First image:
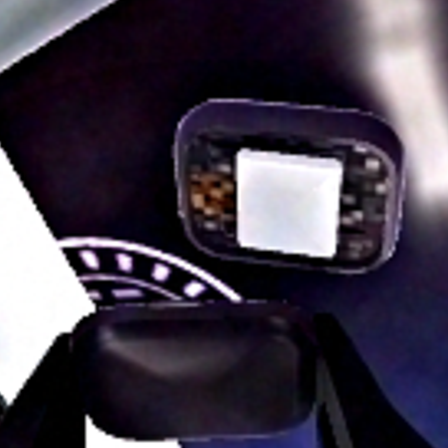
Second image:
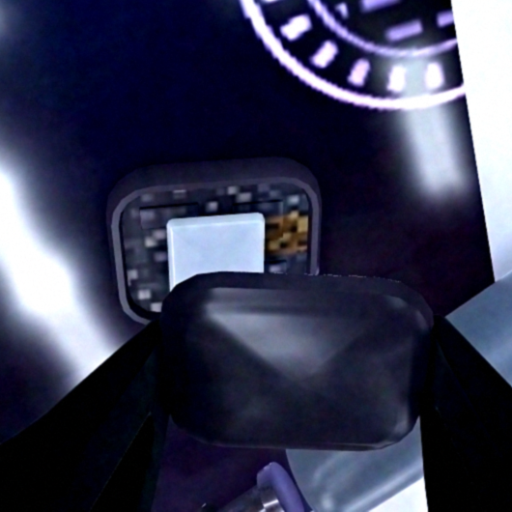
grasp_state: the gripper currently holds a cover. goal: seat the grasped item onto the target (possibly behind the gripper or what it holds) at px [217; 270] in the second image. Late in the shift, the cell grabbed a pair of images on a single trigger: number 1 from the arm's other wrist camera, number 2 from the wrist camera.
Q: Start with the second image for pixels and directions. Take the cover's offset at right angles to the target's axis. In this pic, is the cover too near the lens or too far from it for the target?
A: Too near
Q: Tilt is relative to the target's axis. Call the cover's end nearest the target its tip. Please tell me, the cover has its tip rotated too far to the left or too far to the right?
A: Too far to the right.
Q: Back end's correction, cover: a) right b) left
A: a
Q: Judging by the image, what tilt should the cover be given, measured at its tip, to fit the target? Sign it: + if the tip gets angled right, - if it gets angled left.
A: -13°
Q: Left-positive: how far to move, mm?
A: 11 mm
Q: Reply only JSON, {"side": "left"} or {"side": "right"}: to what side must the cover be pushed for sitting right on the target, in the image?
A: {"side": "left"}
